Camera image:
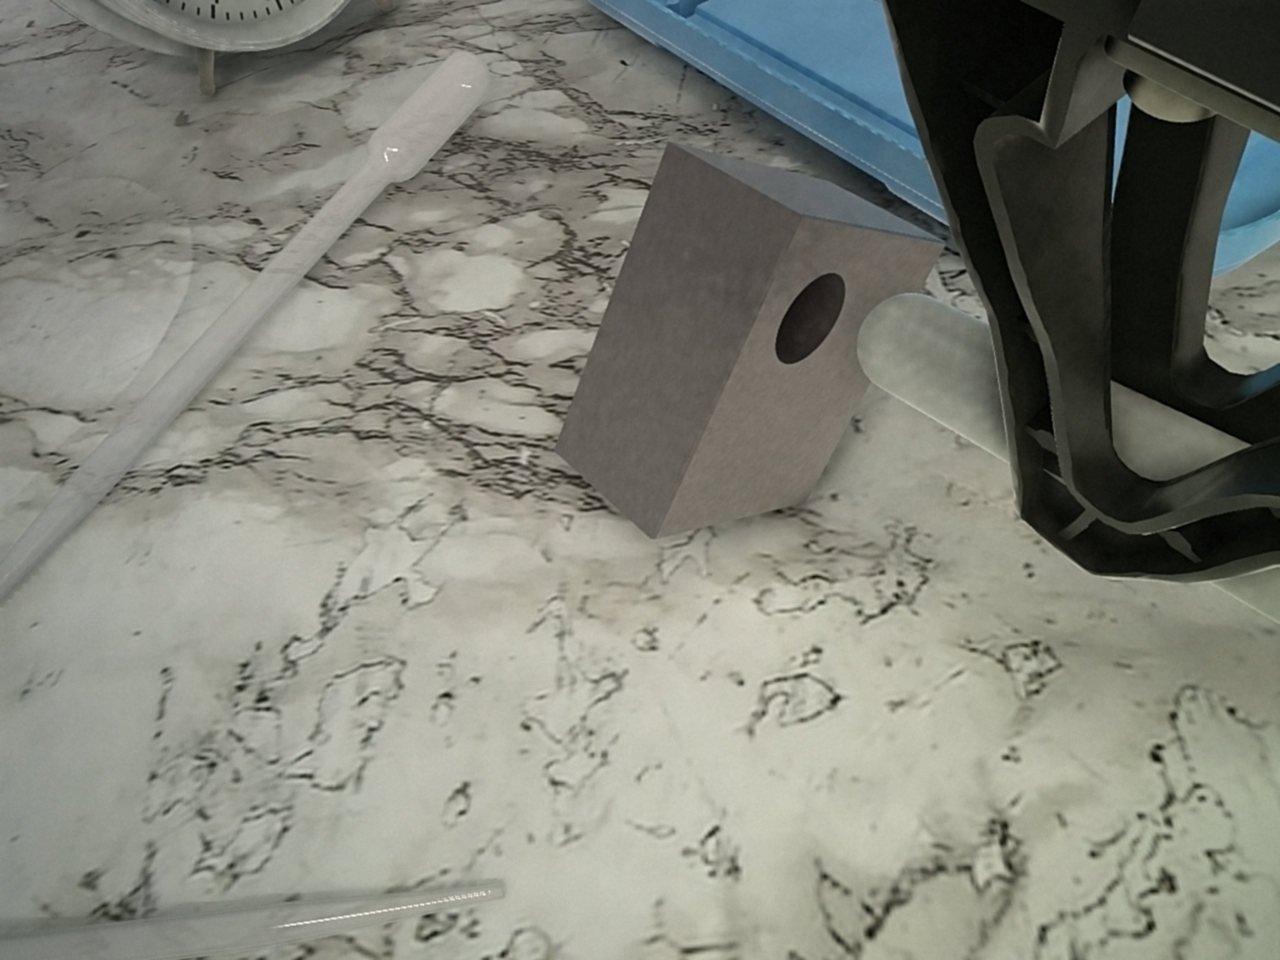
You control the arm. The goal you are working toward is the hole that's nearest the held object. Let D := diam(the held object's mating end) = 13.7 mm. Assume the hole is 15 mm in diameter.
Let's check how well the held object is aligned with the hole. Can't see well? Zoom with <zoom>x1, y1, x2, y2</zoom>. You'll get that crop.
<zoom>640, 70, 1110, 540</zoom>
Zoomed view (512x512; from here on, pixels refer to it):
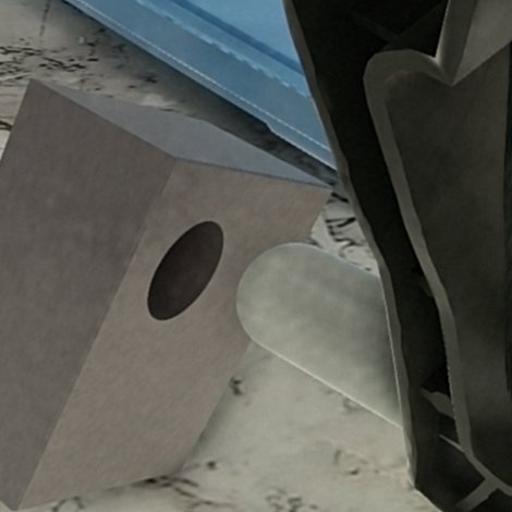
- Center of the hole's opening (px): (186, 272)
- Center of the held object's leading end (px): (249, 276)
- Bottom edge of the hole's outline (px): (155, 319)
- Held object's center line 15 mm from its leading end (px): (349, 329)
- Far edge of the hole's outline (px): (207, 284)
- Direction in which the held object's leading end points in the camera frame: [-0.67, -0.52, 0.54]
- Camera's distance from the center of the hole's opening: 13.6 cm
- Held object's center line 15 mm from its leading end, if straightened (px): (346, 335)
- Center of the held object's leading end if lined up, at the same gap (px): (237, 304)
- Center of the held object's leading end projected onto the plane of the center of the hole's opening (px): (196, 244)
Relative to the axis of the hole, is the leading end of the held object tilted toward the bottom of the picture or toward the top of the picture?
Down
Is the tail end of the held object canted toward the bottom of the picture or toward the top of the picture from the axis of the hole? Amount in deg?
3° up
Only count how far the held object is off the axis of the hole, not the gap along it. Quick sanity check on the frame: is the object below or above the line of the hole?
Above
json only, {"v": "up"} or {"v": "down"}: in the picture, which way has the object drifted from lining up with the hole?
{"v": "up"}
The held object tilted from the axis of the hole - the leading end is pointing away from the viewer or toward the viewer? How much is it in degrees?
1° away
